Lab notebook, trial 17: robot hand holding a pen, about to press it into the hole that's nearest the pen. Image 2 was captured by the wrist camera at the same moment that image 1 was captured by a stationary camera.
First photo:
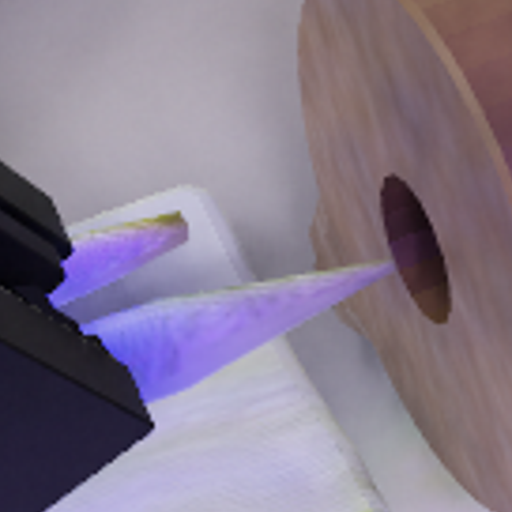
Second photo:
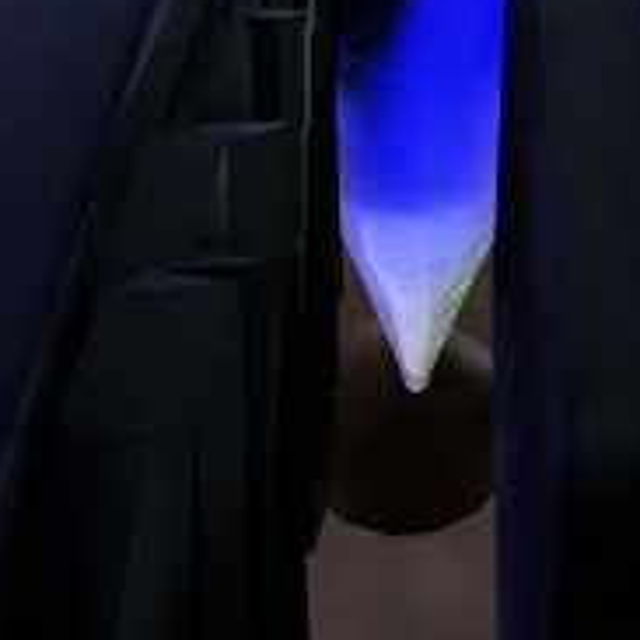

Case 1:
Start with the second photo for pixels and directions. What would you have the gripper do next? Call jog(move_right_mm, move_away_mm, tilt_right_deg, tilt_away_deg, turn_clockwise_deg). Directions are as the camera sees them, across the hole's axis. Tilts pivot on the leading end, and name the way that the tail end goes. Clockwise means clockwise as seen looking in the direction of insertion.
jog(-0.8, -1.7, -1, 0, 0)
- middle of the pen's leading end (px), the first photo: (392, 264)
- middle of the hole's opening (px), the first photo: (414, 250)
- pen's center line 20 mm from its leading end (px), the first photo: (170, 344)
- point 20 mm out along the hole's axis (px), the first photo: (192, 334)
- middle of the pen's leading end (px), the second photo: (416, 381)
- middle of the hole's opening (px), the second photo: (403, 422)
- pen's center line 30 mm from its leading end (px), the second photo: (419, 90)
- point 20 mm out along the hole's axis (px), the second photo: (396, 250)
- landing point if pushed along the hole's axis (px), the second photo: (416, 394)
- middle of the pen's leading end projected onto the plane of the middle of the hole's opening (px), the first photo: (410, 257)
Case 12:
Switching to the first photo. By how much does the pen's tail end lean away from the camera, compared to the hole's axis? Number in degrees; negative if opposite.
0
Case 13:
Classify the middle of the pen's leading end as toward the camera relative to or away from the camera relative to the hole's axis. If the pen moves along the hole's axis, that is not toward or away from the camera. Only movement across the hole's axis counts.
away
